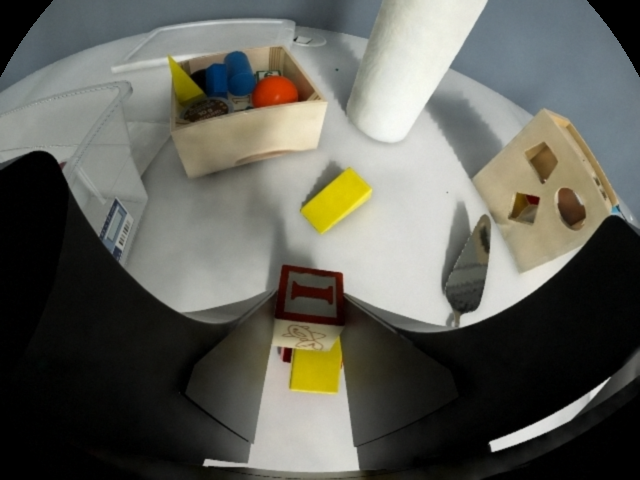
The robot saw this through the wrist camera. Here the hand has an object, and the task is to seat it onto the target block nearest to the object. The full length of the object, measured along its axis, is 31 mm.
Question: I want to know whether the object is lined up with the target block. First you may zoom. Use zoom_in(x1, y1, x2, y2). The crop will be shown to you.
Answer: zoom_in(140, 180, 410, 450)
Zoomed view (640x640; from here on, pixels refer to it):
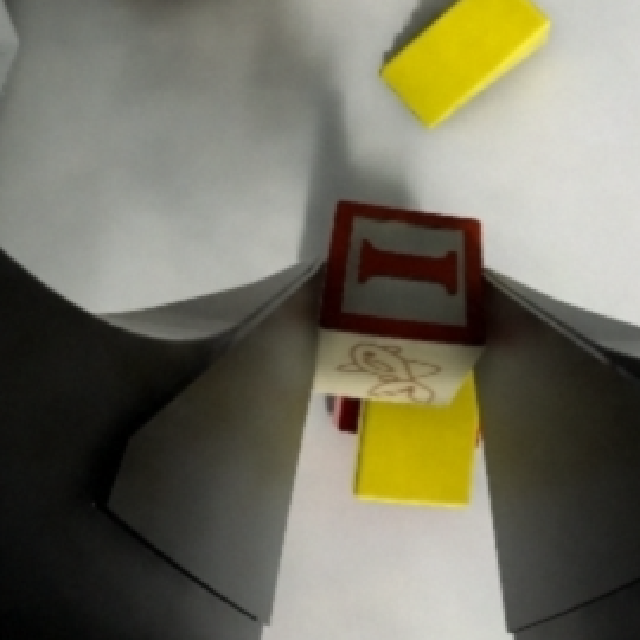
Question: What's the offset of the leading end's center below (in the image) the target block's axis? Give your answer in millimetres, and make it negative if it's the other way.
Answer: -10.8
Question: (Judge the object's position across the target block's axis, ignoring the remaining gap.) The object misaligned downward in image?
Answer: No
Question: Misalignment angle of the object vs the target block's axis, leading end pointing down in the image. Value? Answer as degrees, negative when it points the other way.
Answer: 23
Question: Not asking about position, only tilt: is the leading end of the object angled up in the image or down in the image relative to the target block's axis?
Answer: Down
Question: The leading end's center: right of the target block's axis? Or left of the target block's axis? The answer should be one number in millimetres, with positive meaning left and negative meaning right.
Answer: 11.4
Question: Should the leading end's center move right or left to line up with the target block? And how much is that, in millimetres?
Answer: 11.4 mm right
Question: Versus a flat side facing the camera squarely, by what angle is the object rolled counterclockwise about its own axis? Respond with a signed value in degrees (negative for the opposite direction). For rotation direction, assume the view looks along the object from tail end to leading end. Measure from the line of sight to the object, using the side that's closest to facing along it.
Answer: 12
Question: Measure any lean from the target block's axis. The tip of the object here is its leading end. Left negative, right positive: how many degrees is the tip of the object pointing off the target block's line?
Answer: -2°
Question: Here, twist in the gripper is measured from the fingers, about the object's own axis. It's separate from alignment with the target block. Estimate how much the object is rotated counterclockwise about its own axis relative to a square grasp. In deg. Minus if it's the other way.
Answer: -1
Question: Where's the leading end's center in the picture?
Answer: (385, 342)
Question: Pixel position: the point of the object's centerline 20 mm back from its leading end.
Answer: (398, 298)
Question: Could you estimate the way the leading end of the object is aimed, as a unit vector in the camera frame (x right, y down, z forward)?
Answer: [-0.19, 0.71, 0.68]
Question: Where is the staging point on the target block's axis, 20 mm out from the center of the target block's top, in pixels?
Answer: (442, 390)
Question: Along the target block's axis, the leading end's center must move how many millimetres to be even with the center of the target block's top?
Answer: Unclear when looking along the axis: roughly 6 to 22 mm. A look from the side would settle it.
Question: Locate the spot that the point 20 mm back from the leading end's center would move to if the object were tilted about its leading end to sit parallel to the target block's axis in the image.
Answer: (396, 336)
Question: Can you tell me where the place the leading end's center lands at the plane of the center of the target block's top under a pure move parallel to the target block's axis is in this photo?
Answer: (380, 344)
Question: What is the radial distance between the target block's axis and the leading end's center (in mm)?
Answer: 15.7
